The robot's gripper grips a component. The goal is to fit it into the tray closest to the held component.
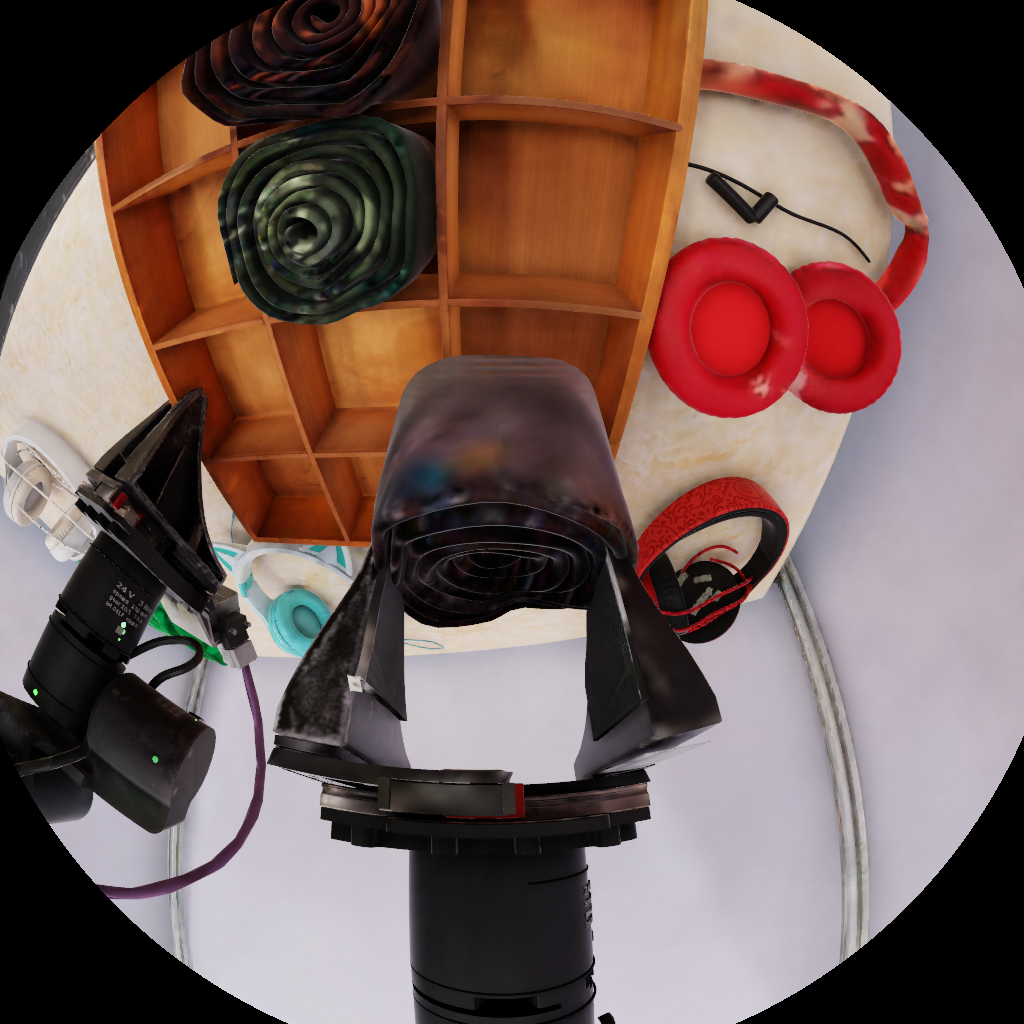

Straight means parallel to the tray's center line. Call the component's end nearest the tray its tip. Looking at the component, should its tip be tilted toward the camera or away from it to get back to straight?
away
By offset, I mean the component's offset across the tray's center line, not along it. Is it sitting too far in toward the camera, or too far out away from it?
Too far out away from it
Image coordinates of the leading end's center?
[497, 435]
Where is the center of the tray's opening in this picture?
[538, 389]
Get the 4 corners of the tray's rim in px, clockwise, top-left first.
[448, 306], [640, 319], [604, 456], [455, 452]
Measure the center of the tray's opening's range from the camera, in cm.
18.4 cm
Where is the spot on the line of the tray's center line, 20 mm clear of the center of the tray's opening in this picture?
[542, 413]
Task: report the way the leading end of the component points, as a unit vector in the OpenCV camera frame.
[-0.03, -0.82, 0.57]
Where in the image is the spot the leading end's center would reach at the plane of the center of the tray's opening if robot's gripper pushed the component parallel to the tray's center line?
[497, 402]
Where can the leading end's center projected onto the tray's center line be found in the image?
[543, 420]
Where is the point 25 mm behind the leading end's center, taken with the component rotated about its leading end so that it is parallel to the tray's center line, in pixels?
[497, 475]
